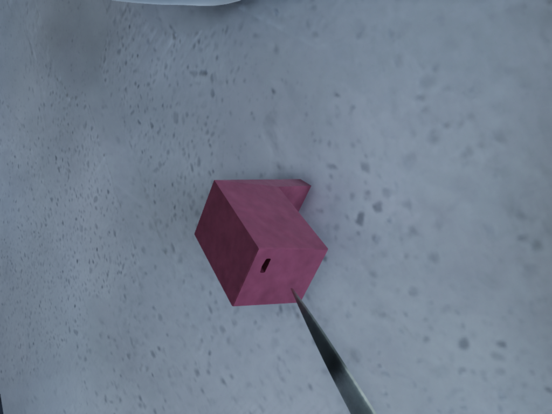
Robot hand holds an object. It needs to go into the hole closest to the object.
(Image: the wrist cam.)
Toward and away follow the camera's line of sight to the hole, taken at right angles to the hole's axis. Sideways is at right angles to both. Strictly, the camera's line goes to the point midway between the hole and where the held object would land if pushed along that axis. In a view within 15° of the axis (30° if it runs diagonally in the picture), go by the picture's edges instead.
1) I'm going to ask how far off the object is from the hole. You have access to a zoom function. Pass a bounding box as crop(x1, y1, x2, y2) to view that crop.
crop(240, 250, 370, 380)
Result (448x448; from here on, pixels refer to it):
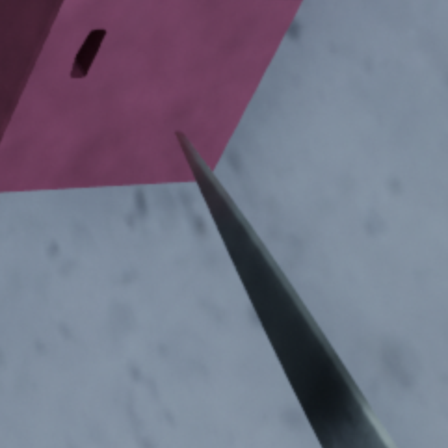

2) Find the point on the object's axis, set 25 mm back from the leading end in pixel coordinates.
(309, 368)

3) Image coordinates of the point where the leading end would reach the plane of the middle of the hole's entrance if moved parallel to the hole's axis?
(141, 75)

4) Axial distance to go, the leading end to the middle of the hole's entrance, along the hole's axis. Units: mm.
7.1 mm

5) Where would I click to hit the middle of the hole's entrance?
(86, 53)

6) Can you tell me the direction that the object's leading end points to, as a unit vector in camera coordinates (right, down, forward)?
[-0.36, -0.58, 0.73]

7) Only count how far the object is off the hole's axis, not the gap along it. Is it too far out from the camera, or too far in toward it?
Too far out from the camera, 6.6 mm.

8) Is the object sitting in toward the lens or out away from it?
out

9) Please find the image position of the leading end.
(178, 131)

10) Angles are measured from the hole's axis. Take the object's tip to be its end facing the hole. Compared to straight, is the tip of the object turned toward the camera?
No

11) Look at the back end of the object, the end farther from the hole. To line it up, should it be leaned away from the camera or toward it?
Away

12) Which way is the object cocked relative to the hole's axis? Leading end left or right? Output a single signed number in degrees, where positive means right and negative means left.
+4

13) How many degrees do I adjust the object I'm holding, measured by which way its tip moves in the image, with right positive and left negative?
-4°
